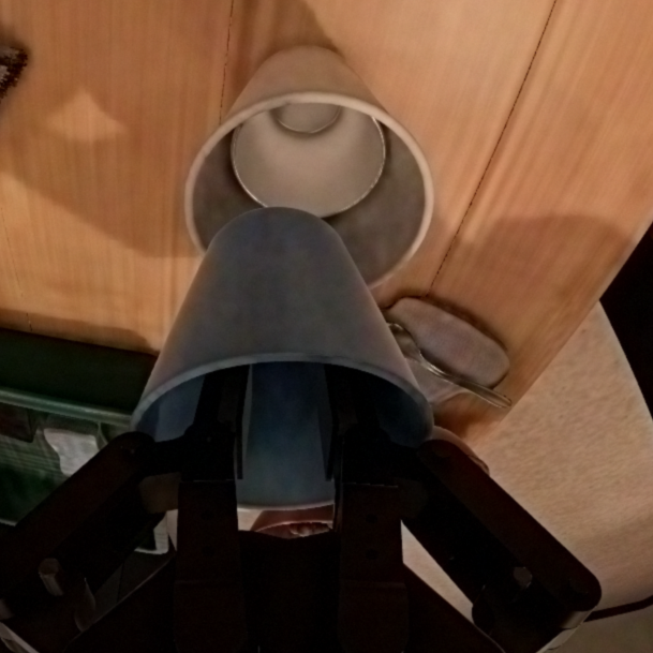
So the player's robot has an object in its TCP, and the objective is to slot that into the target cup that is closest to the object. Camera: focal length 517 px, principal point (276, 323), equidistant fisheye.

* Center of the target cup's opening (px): (309, 214)
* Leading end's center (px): (276, 260)
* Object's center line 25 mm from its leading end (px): (277, 308)
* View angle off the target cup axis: 35 degrees
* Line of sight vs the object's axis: 40 degrees
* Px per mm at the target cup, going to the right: 2.8
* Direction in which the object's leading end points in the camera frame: [-0.02, -0.73, 0.68]
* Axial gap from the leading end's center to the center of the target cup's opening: 7 mm
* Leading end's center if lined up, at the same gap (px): (309, 225)
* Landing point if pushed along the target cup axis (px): (276, 249)
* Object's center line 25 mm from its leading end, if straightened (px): (273, 308)

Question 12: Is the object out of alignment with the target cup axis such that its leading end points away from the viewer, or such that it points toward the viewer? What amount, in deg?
0 degrees

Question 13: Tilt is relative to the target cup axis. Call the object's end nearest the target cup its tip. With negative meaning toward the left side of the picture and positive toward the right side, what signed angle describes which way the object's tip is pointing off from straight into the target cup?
-3°

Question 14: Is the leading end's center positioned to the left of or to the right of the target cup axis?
Left

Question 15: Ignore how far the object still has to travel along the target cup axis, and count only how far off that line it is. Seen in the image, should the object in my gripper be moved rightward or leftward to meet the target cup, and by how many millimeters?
Rightward, 12 mm

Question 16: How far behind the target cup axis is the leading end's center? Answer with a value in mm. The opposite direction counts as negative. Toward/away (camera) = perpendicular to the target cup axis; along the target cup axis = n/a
17
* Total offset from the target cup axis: 20 mm
